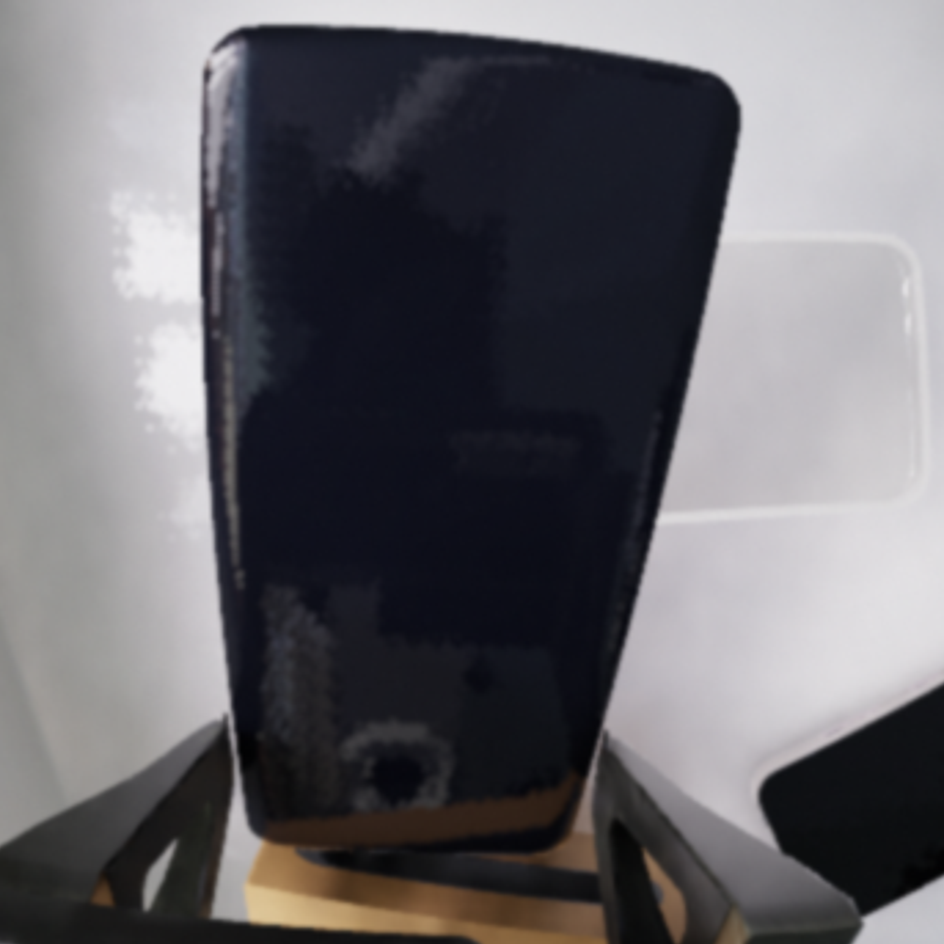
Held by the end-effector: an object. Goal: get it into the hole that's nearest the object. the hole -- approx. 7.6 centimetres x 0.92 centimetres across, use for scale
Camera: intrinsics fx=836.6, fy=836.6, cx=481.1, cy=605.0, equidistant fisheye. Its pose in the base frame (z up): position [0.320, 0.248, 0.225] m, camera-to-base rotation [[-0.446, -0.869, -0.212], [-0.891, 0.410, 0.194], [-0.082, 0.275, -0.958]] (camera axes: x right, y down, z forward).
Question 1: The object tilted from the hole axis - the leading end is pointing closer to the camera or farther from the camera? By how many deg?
farther, 6°

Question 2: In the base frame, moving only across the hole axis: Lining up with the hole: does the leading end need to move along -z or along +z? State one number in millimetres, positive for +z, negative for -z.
3.7

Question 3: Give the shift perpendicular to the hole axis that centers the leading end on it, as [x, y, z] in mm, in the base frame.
[-10.1, -13.9, 3.7]

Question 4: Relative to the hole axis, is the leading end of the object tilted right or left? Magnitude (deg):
left, 1°

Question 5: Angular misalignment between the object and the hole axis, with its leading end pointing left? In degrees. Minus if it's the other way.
1

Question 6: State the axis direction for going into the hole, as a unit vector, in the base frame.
[-0.81, 0.53, -0.24]

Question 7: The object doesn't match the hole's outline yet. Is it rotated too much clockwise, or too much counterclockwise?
It's rotated too much counterclockwise.

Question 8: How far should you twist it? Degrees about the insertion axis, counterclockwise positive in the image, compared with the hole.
-10

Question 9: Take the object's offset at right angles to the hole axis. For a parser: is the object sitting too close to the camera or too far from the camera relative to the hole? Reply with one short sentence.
It is too far from the camera.

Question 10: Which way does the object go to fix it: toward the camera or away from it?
Toward the camera, 5.0 mm.

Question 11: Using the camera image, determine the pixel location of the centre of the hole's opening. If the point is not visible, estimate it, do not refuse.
[479, 873]

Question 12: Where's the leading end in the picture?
[408, 845]

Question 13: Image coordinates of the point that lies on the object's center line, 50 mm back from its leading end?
[420, 688]

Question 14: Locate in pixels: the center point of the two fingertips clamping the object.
[414, 754]

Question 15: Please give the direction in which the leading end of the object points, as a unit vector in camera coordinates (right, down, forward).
[-0.10, 0.80, 0.59]

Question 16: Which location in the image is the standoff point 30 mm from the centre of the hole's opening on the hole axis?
[491, 779]

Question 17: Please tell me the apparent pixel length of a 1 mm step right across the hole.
4.3

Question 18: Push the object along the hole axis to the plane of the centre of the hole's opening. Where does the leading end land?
[408, 851]

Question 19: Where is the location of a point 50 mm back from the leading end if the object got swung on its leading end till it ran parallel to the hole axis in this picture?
[418, 672]
